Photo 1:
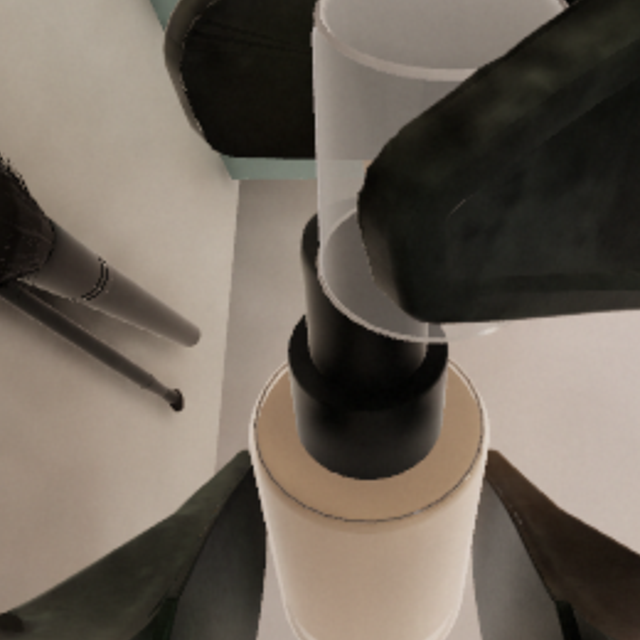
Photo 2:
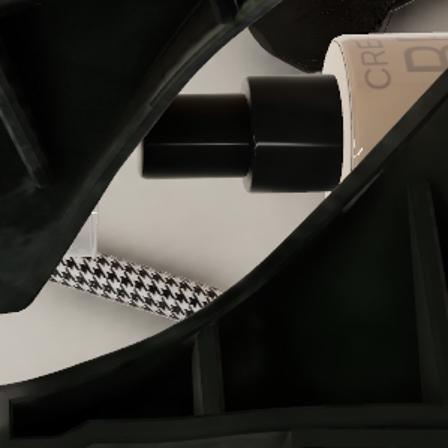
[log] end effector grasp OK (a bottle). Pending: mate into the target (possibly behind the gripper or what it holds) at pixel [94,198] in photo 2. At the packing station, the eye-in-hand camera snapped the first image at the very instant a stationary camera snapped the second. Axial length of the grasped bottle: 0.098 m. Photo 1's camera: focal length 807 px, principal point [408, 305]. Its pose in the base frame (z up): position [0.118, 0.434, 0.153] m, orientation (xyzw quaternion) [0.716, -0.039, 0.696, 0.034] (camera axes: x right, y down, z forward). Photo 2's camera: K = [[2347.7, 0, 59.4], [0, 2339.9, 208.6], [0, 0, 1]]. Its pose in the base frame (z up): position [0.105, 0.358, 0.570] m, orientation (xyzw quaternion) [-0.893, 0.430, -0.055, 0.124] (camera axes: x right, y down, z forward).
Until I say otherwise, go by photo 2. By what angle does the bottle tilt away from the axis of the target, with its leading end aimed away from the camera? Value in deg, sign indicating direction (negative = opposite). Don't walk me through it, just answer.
-0.6

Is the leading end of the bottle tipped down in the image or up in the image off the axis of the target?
down

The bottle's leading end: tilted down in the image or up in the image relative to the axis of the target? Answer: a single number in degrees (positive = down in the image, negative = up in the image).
2.0

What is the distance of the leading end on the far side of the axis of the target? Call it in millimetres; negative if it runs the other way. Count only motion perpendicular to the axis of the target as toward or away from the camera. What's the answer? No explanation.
11.1

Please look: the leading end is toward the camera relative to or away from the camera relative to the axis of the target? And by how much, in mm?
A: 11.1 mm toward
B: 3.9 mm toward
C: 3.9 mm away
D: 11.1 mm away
D

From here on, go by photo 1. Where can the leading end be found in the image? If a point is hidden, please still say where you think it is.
[365, 234]

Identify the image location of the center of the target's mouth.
[430, 260]

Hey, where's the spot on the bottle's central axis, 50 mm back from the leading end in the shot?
[370, 460]

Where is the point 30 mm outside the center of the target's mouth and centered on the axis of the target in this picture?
[420, 438]

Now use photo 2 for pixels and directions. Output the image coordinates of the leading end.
[137, 137]

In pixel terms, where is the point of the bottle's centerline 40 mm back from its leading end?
[346, 132]

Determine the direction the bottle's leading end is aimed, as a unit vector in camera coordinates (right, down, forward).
[-1.00, 0.03, -0.05]

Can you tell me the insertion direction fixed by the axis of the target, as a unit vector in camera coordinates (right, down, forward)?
[-1.00, -0.01, -0.04]

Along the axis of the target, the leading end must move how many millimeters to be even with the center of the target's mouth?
8.6 mm

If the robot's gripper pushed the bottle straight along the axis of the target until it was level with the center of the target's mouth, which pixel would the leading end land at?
[92, 137]

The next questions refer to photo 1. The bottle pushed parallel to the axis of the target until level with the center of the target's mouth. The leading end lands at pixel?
[364, 175]

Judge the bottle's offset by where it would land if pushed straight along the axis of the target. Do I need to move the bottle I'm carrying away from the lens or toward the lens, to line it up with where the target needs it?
I need to move it toward the lens.

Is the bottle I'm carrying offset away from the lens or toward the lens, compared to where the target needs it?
It's offset away from the lens.
